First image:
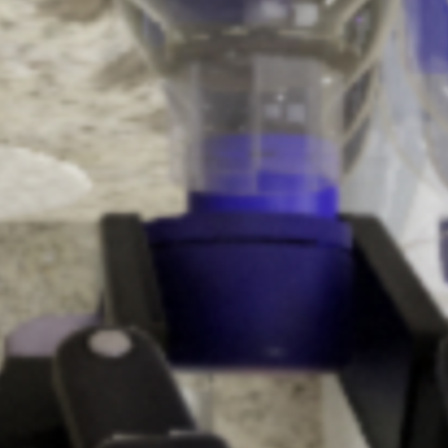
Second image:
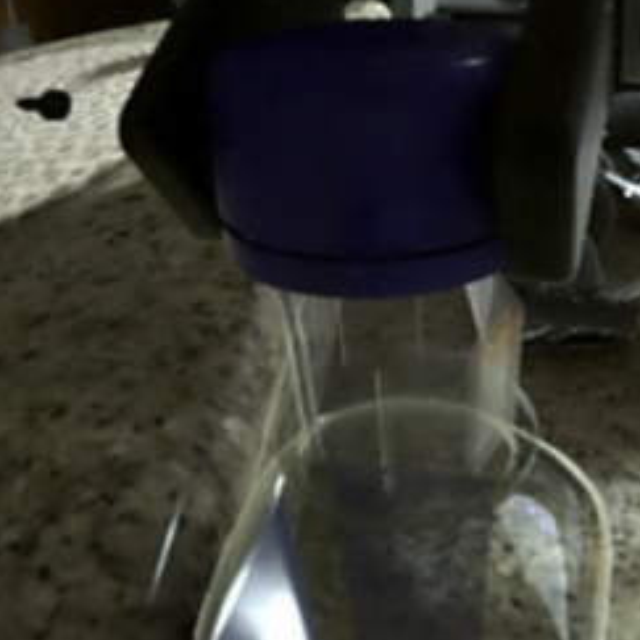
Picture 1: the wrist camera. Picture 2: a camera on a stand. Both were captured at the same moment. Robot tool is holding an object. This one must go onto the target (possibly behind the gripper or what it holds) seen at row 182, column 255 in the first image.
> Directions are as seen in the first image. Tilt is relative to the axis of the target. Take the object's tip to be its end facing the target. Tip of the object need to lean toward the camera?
Yes

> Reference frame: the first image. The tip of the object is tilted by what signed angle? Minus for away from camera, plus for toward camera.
-3°

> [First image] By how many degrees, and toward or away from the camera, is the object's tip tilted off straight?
3 degrees, away from the camera.

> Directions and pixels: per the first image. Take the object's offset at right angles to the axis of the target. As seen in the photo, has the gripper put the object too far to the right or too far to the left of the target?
It has put it too far to the left.

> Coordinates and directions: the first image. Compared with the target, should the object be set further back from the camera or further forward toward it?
Further back
